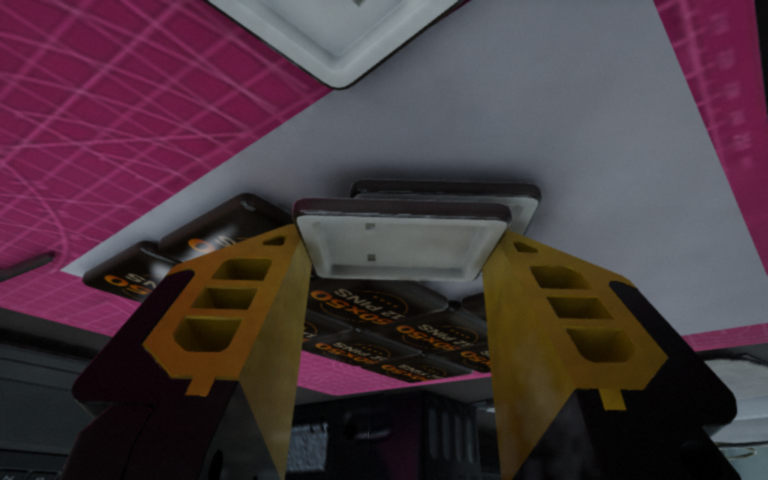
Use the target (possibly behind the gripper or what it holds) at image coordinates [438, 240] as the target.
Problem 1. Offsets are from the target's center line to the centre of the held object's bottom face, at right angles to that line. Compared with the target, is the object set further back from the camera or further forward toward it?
Further forward
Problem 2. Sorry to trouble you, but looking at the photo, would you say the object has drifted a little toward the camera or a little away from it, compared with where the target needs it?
toward
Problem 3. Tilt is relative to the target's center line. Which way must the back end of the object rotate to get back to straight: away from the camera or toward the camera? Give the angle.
Toward the camera, 7°
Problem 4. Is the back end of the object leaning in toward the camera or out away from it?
away
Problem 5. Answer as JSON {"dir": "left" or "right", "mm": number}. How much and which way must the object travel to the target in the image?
{"dir": "right", "mm": 11.2}
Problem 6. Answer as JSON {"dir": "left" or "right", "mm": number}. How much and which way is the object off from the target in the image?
{"dir": "left", "mm": 11.2}
